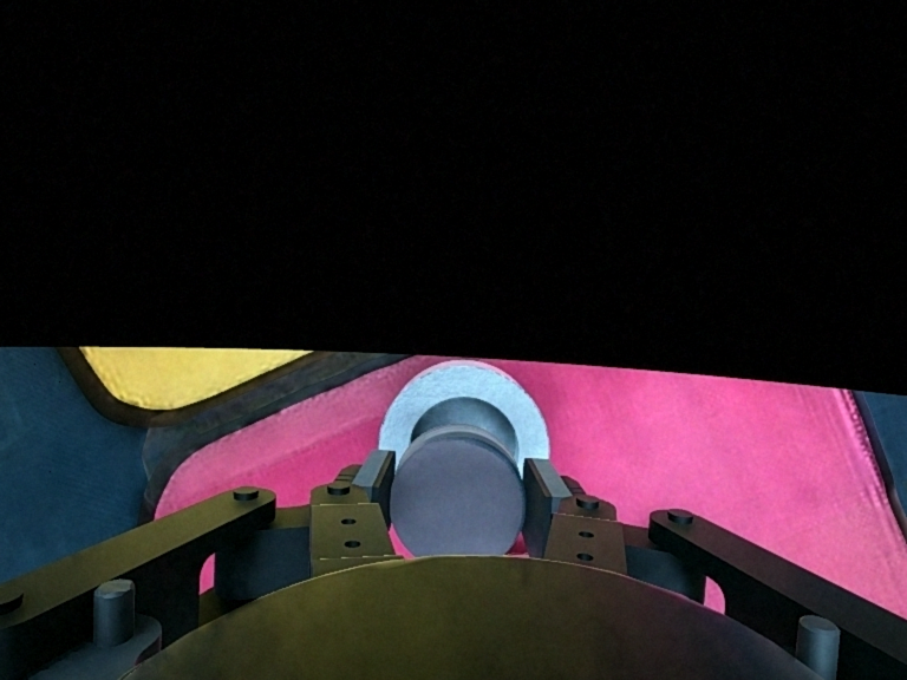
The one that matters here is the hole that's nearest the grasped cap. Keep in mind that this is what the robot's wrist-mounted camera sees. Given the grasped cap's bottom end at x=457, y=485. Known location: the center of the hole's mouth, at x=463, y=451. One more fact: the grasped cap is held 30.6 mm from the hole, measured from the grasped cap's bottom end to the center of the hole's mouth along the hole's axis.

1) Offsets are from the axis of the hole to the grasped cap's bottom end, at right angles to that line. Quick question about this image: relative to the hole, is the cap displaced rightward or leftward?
It's displaced leftward.
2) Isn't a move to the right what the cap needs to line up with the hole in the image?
Yes
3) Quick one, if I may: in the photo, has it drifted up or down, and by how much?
Down, 3 mm
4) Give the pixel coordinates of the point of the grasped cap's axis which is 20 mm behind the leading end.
x=457, y=506
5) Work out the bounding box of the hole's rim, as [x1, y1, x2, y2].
[408, 396, 519, 506]
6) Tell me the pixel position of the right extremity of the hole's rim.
x=519, y=452
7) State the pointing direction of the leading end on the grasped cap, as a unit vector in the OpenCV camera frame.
[0.00, -0.05, 1.00]
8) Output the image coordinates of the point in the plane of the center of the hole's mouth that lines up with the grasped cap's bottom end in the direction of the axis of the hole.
x=457, y=460
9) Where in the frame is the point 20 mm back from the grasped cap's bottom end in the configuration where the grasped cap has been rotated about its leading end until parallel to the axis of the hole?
x=457, y=506
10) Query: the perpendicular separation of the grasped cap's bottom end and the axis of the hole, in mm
4 mm
